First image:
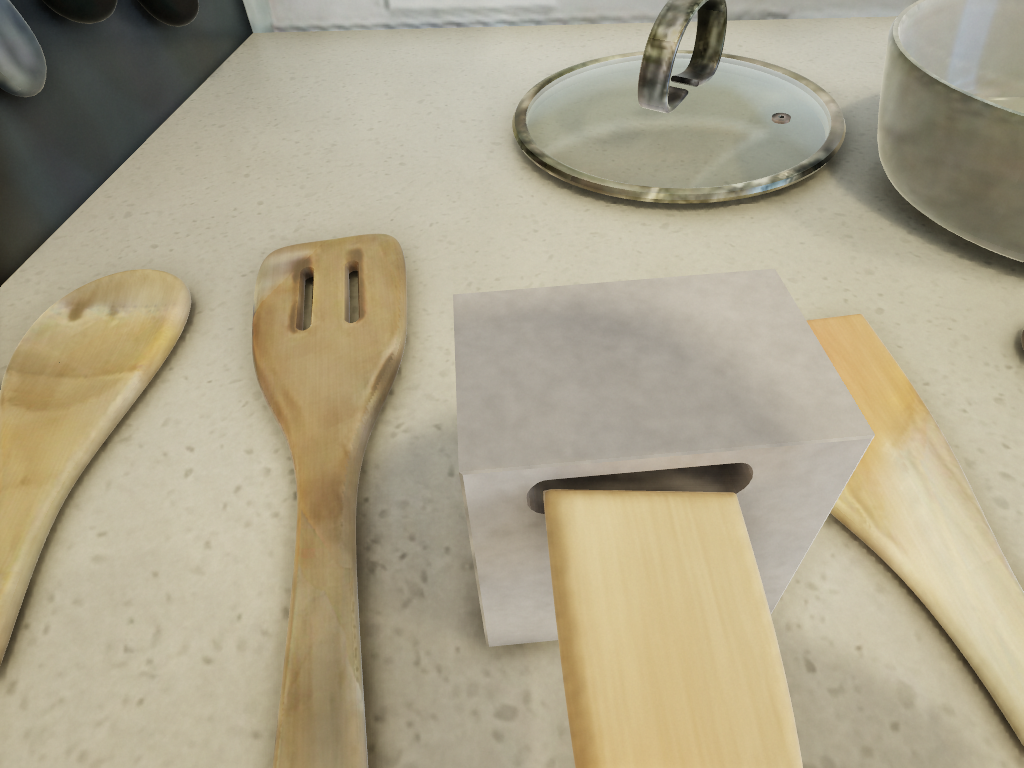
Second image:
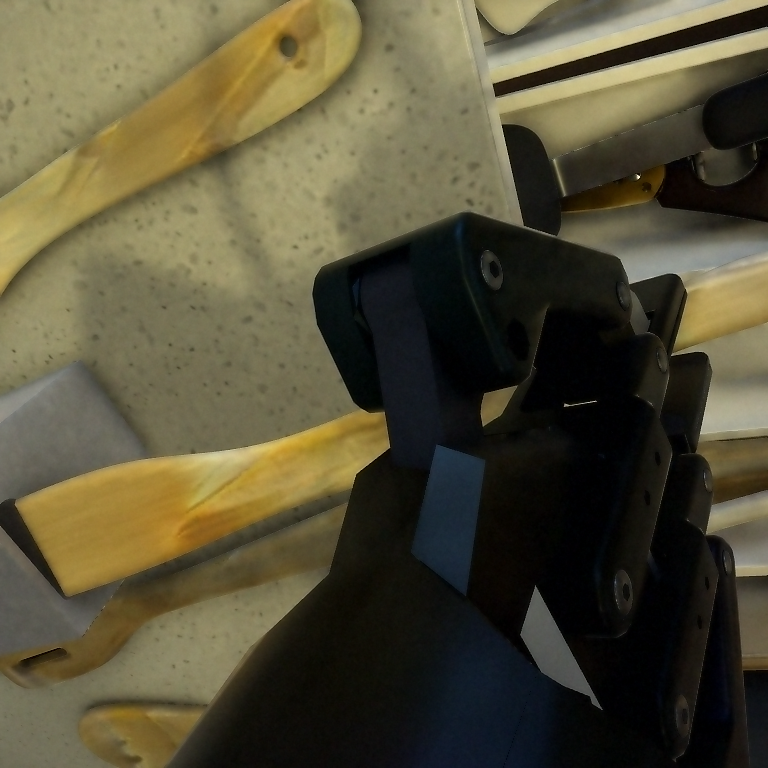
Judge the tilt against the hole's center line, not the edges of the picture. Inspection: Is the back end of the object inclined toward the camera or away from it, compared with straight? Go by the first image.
The back end is inclined 8° away from the camera.
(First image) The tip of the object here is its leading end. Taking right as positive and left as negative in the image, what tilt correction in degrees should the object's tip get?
-2°
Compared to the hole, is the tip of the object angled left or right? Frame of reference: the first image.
Right.
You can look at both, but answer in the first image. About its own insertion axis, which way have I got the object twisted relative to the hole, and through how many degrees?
Clockwise, through 13 degrees.
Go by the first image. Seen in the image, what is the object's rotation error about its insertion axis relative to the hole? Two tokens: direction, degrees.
clockwise 13
